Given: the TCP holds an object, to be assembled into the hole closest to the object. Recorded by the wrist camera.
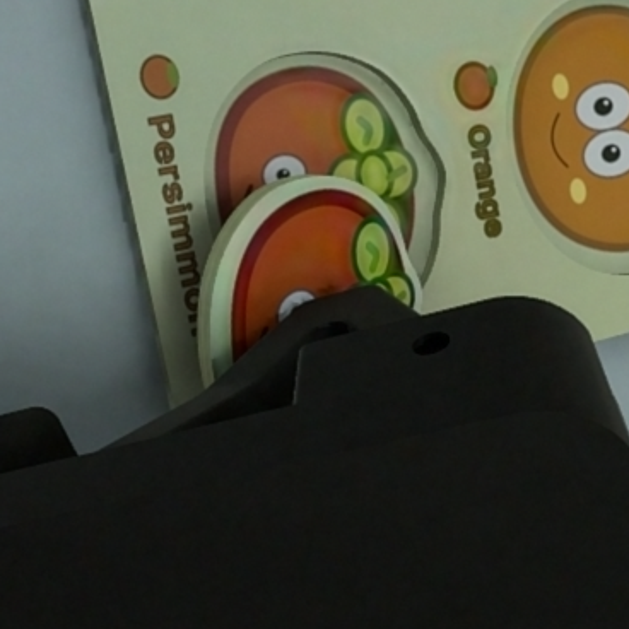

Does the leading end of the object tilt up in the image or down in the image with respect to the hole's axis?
Up
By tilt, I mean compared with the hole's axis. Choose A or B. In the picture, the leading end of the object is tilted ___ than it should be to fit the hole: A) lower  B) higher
B
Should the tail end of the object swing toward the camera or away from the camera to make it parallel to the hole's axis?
Toward
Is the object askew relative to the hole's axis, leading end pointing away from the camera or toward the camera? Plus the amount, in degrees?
Toward, 21 degrees
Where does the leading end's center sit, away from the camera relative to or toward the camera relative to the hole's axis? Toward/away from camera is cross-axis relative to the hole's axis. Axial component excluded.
Toward
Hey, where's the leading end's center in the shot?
(310, 323)
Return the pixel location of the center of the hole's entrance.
(325, 195)
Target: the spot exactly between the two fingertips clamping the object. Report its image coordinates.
(353, 332)
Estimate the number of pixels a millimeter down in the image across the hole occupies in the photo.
5.2
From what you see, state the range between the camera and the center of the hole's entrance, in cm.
19.2 cm
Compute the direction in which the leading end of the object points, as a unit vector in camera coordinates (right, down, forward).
[-0.59, -0.13, 0.79]
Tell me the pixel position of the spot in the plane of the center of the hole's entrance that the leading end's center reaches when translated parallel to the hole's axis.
(287, 315)
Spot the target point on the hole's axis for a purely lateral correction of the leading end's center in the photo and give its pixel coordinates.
(350, 194)
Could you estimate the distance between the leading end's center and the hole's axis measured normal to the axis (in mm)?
24.0 mm
